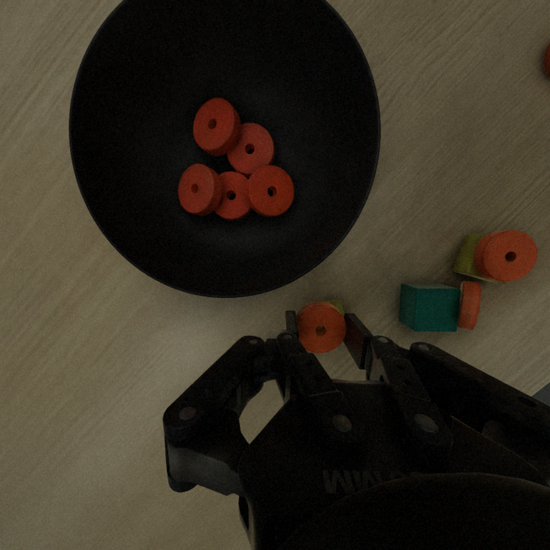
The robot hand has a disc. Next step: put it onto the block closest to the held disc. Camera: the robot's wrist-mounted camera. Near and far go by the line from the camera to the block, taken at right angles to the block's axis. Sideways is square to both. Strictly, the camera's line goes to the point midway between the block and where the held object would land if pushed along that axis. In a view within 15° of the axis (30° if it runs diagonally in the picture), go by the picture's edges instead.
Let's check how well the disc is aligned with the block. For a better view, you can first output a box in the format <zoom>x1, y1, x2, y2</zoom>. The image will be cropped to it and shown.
<zoom>250, 250, 370, 370</zoom>
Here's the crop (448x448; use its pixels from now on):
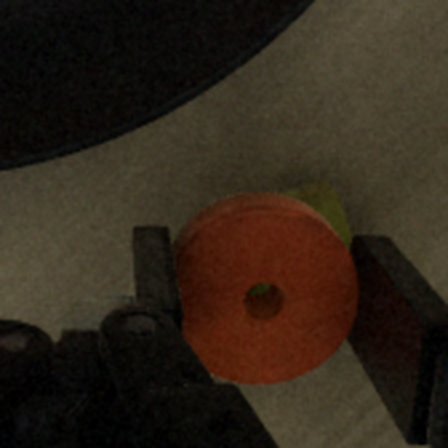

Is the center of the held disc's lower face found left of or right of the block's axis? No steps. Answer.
left

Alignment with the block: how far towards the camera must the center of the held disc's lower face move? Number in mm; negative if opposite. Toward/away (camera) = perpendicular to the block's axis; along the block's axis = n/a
-9.8

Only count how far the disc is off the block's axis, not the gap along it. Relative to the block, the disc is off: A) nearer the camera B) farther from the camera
A

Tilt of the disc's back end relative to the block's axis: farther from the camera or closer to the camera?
farther
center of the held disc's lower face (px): [253, 276]
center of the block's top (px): [289, 272]
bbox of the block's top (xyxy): [200, 186, 378, 354]
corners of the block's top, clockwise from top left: [200, 232], [337, 186], [378, 312], [243, 354]
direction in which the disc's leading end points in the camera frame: [0.00, -0.23, 0.97]
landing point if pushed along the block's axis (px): [241, 247]
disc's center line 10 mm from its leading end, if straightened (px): [261, 294]
